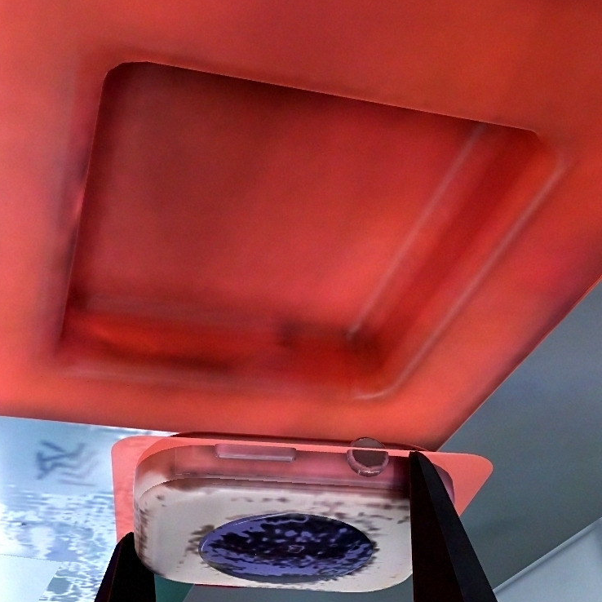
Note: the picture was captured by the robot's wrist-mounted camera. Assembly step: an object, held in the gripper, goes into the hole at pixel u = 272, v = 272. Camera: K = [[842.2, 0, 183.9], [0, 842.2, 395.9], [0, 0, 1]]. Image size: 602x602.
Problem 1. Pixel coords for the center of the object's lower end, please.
(283, 492)
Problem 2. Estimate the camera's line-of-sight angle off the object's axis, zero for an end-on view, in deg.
63
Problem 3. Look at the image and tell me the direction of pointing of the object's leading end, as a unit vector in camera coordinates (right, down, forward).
[0.04, -0.84, 0.55]
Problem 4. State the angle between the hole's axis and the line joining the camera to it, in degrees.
49
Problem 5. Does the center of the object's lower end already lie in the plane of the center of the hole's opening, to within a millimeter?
no
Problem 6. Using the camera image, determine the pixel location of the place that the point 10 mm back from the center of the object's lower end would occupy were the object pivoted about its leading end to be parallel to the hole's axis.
(289, 551)
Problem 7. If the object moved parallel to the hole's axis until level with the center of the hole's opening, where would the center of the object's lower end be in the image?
(271, 384)
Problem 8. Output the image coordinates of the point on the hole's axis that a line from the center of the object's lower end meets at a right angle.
(286, 392)
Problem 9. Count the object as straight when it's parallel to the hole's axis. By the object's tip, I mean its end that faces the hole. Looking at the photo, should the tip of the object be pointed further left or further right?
It should be pointed further left.
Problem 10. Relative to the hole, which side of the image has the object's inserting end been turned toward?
Right
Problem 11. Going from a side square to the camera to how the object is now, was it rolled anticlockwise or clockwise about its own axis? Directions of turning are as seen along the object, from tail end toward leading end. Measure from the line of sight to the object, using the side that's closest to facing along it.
clockwise
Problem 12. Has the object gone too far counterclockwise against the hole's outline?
Yes
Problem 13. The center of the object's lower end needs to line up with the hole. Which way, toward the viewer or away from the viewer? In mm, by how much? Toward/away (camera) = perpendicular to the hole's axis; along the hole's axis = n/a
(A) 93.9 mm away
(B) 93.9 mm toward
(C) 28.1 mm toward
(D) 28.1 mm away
C
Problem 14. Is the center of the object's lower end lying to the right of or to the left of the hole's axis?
left
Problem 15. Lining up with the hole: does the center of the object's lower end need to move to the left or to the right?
right
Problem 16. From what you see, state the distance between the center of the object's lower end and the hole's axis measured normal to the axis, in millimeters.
28.2
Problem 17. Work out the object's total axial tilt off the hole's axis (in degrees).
4
